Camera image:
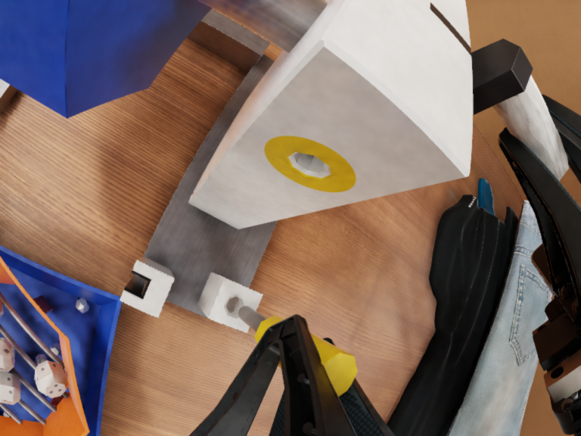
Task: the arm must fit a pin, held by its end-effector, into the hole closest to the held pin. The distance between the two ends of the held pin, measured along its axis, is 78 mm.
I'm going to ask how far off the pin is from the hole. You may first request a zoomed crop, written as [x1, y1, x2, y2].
[190, 240, 290, 340]
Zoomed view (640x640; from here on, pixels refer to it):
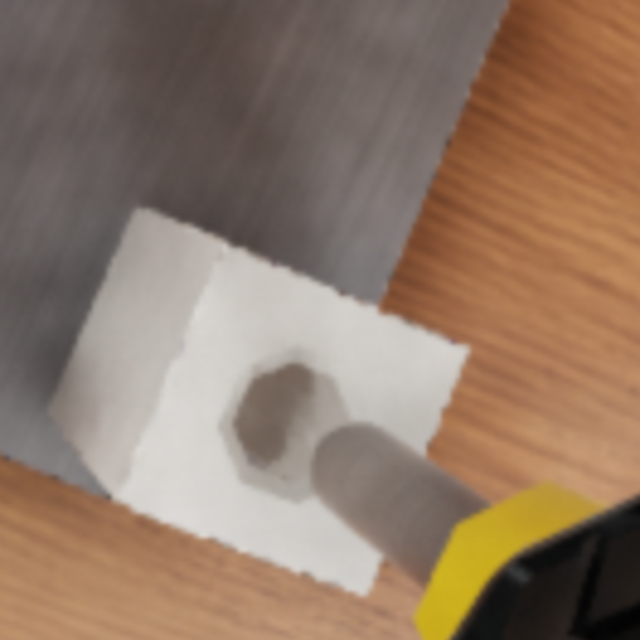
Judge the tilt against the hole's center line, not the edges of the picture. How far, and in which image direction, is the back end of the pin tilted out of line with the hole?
4° to the right
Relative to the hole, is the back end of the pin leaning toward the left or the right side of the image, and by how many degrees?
Toward the right side, 4 degrees
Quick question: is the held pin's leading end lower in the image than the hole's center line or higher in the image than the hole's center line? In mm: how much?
Lower, 1.3 mm
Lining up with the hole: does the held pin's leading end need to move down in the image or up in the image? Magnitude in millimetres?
Up, 1.3 mm
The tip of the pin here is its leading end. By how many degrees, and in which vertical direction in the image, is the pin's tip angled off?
5° up
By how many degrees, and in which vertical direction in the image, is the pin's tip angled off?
5° up
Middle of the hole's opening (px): (297, 425)
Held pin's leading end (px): (336, 453)
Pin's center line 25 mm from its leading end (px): (463, 550)
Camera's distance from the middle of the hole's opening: 15.9 cm
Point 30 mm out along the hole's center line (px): (415, 504)
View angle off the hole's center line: 19°
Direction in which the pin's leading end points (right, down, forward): [-0.50, 0.01, 0.87]
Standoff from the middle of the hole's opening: 6.1 mm
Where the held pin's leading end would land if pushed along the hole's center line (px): (314, 439)
